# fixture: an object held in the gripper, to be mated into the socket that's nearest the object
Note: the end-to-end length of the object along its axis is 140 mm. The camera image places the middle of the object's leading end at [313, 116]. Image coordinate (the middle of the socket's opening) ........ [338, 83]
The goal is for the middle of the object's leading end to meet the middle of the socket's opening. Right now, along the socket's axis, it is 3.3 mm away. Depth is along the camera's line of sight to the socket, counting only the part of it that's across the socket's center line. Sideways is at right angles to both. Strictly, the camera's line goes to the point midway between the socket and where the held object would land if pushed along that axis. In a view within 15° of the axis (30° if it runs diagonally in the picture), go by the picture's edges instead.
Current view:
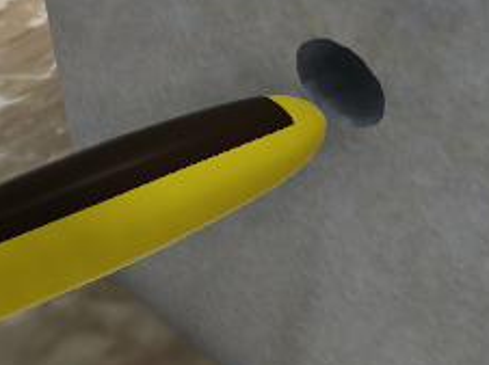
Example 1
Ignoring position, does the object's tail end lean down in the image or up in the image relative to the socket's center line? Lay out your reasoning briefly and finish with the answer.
Leading end at [313, 116]
20 mm back along its center line: [156, 183]
If it were straight, that would be at [171, 223]
The difference has a component of 41.4 px up in the image
At about 10.99 px/mm, that's 41.4 / 10.99 = 3.8 mm
Its tail end leans asin(3.8 / 20) = 11° that way, so its leading end points down in the image
Answer: up
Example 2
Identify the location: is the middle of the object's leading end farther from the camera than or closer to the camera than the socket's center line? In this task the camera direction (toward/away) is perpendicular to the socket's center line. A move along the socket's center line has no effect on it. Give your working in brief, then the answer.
Leading end at [313, 116], socket at [338, 83]
Gap along the axis ≈ 3.3 mm
Pushed straight in, it lands at [333, 101]
Its miss has a component of 15.5 px farther from the camera
Scale that way ≈ 5.65 px/mm
Offset = 15.5 / 5.65 = 2.7 mm
Answer: farther
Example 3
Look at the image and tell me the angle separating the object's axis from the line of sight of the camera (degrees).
52
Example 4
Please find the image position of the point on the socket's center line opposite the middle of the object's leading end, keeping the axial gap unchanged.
[319, 97]
